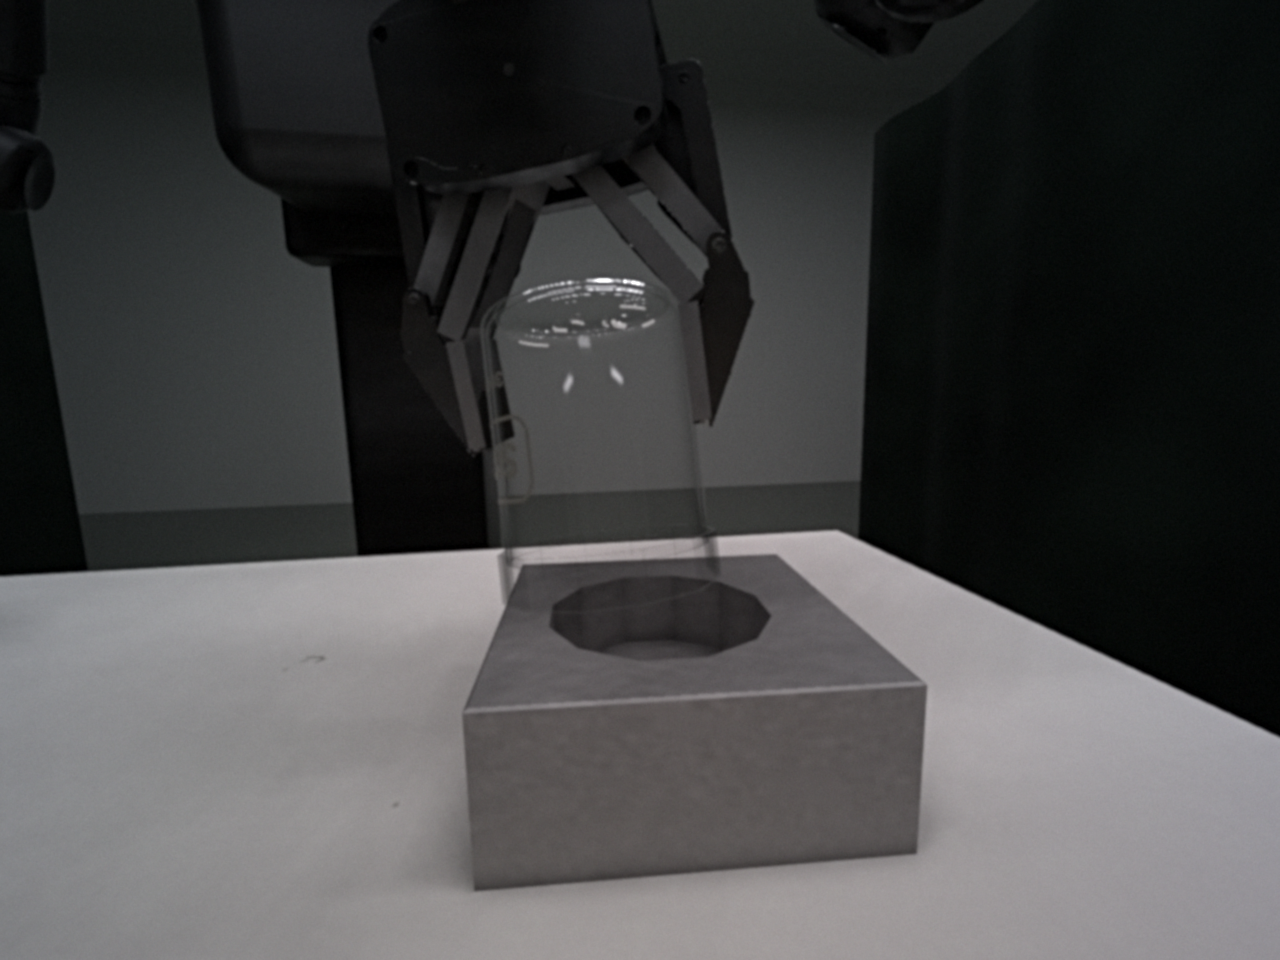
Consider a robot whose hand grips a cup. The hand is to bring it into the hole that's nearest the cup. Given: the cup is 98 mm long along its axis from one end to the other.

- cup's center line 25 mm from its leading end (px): [605, 515]
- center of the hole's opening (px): [658, 610]
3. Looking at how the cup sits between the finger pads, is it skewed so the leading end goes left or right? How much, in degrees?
0°
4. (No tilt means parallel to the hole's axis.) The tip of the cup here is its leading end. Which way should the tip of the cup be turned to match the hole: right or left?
Left
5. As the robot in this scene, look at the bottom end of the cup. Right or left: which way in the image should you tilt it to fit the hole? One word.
left
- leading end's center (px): [612, 585]
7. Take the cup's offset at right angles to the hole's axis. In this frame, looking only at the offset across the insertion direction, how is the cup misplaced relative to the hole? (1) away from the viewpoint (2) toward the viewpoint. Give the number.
1
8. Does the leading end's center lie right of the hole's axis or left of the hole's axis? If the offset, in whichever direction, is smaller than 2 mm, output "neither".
left
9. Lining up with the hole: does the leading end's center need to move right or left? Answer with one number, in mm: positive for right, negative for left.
16
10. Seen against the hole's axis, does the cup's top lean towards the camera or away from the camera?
away
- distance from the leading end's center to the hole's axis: 16 mm
